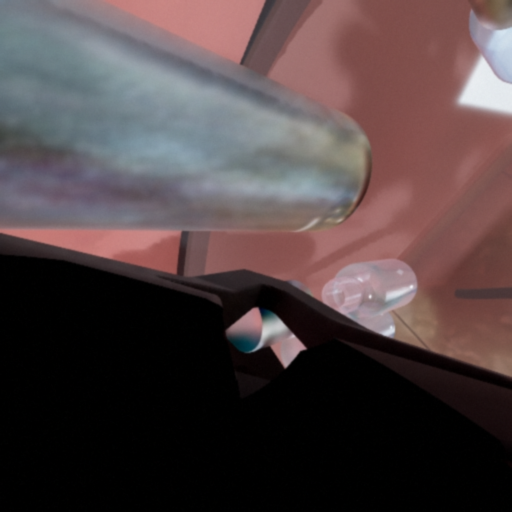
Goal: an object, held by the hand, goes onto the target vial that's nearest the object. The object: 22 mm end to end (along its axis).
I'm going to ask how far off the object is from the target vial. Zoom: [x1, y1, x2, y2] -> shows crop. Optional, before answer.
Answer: [230, 190, 430, 390]
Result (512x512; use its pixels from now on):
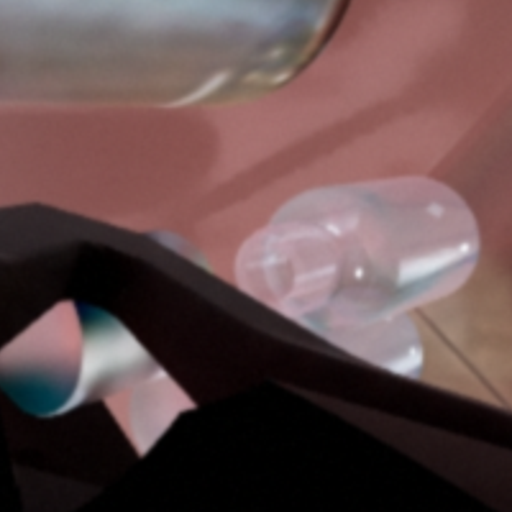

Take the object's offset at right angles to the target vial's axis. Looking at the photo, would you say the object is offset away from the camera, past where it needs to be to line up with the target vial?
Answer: No

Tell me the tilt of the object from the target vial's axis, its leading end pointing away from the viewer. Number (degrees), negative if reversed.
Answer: -1

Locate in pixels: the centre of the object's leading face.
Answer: [164, 300]

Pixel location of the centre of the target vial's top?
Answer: [268, 273]

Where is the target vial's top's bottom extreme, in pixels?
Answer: [280, 315]

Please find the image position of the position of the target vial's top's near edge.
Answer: [304, 264]

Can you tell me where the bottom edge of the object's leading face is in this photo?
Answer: [183, 370]

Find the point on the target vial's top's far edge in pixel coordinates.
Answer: [235, 281]

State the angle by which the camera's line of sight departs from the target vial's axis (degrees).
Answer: 34°

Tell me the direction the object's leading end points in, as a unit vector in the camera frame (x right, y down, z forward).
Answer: [0.72, -0.05, 0.69]

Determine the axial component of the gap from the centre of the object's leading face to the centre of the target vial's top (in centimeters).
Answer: 2.96 cm

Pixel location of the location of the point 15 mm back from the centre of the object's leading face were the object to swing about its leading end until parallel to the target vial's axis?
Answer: [75, 322]

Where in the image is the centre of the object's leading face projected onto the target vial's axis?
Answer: [135, 306]

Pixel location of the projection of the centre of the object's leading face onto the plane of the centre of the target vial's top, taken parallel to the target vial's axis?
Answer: [296, 267]
